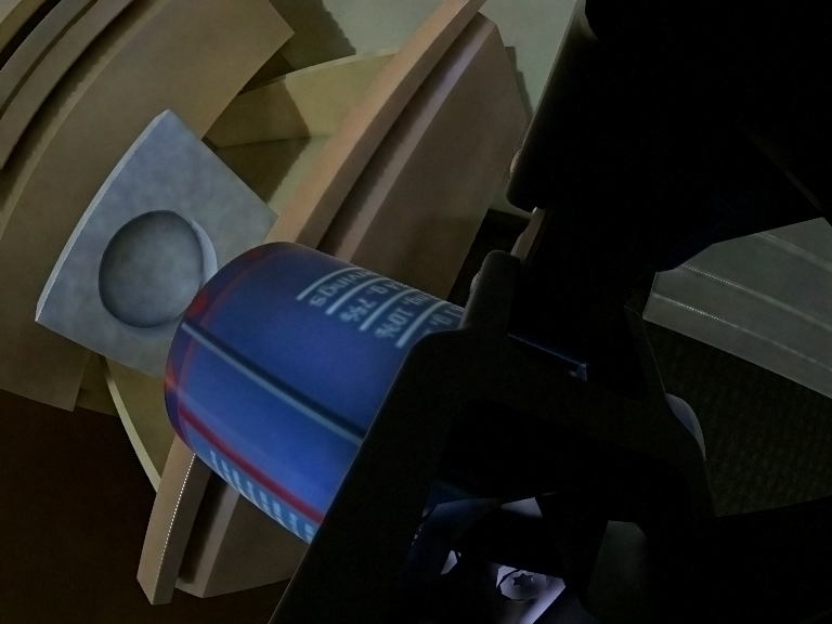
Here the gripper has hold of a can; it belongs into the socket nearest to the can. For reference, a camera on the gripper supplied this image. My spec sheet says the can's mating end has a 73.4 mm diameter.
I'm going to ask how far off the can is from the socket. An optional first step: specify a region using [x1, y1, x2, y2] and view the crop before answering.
[0, 90, 460, 550]
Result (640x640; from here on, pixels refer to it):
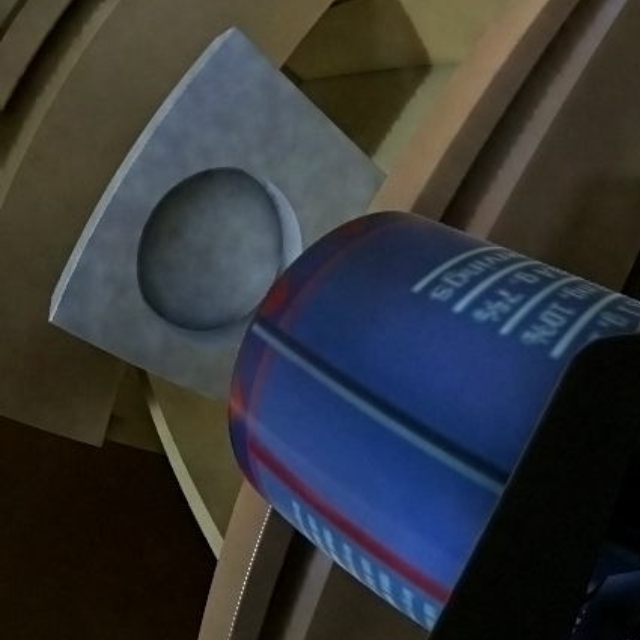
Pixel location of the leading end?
(361, 368)
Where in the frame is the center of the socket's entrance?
(222, 261)
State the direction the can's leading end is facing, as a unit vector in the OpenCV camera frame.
[-0.88, -0.37, 0.29]
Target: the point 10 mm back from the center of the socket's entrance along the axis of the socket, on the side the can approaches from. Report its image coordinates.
(229, 266)
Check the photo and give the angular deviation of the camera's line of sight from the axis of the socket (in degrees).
20°
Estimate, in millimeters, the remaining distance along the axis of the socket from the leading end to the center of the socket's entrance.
112.8 mm
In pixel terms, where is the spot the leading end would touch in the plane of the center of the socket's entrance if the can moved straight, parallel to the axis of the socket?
(224, 260)
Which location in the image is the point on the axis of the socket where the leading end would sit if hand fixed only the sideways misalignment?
(359, 370)
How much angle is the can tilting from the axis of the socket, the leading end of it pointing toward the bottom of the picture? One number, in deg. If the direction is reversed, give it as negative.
-11
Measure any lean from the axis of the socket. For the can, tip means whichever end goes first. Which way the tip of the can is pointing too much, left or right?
It points too much to the left.
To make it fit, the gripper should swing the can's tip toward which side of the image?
Right
